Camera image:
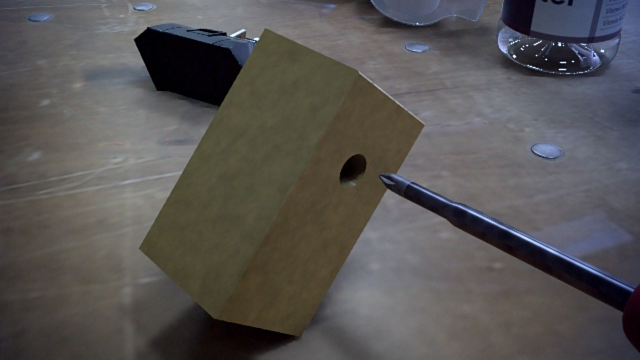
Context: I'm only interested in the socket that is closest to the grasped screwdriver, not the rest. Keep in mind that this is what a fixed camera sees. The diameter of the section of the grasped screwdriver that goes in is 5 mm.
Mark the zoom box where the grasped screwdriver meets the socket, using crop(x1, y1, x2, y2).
crop(290, 60, 480, 250)
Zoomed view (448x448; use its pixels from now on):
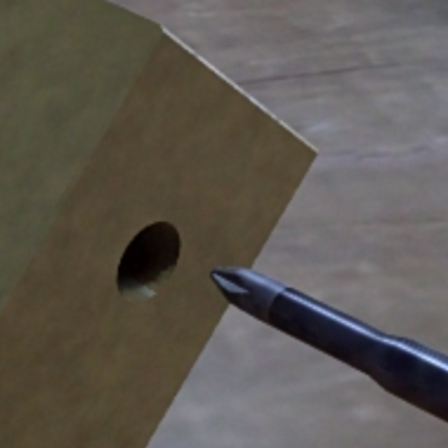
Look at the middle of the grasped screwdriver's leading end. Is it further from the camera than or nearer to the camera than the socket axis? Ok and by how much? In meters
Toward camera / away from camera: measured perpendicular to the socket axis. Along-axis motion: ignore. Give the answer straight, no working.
further, 0.0005 m
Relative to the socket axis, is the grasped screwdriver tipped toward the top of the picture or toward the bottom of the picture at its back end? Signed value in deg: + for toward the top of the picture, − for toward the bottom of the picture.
2.7
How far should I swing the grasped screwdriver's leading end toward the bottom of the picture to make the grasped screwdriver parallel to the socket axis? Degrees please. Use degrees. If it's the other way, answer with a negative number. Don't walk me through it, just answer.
-2.7
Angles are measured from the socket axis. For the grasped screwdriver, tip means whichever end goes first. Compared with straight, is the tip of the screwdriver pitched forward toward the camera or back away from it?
The tip is pitched back away from the camera.
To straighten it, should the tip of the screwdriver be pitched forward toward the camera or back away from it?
The tip should be pitched forward toward the camera.
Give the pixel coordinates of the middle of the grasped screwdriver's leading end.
[214, 273]
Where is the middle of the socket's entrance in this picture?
[148, 262]
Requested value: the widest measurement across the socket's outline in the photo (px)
89 px
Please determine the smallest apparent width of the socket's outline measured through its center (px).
53 px
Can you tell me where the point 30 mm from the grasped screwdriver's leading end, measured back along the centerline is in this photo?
[415, 373]
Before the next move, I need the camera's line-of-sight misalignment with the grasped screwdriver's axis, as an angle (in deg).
52.7°
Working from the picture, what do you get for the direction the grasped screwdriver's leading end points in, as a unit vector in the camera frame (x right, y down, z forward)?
[-0.66, -0.36, 0.66]
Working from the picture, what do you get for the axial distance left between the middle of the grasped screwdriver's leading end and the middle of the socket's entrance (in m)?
0.0088 m
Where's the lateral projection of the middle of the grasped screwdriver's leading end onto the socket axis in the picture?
[200, 292]
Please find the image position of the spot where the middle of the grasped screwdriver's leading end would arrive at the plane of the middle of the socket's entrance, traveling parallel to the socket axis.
[162, 243]
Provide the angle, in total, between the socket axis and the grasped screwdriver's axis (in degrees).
3.9°
